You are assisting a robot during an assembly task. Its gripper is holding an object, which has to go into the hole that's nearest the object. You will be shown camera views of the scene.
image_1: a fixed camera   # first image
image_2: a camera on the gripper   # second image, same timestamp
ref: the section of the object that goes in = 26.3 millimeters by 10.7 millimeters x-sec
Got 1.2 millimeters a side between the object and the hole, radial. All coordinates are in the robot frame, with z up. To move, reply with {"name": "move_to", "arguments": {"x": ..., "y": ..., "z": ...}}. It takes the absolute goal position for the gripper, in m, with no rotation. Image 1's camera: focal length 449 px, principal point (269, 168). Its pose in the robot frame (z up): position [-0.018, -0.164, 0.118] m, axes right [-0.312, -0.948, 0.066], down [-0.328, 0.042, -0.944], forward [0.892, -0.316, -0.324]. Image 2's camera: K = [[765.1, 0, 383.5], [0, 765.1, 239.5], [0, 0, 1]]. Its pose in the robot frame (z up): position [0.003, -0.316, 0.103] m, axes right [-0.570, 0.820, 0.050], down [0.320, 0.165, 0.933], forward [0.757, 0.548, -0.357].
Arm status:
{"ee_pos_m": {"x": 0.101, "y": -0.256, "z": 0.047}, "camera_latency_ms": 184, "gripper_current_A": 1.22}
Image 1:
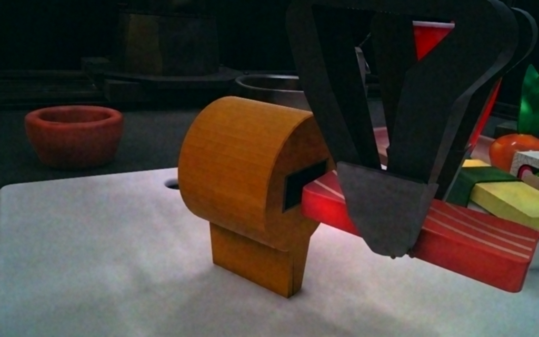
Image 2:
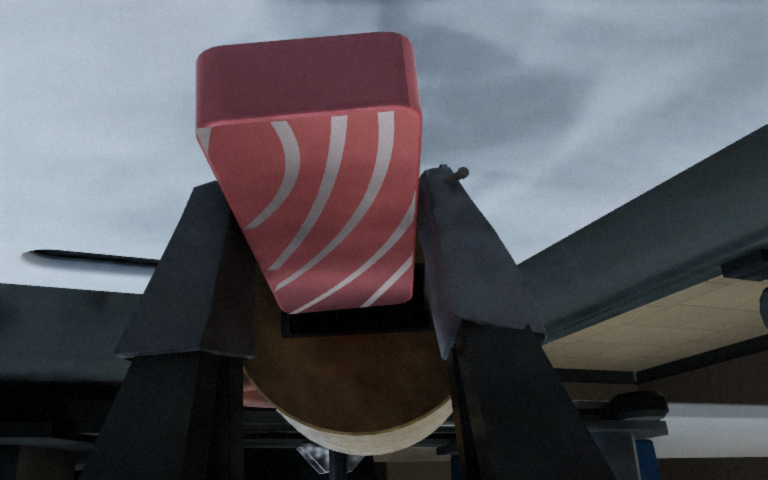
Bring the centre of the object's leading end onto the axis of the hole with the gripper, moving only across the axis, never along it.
{"name": "move_to", "arguments": {"x": 0.100, "y": -0.254, "z": 0.049}}
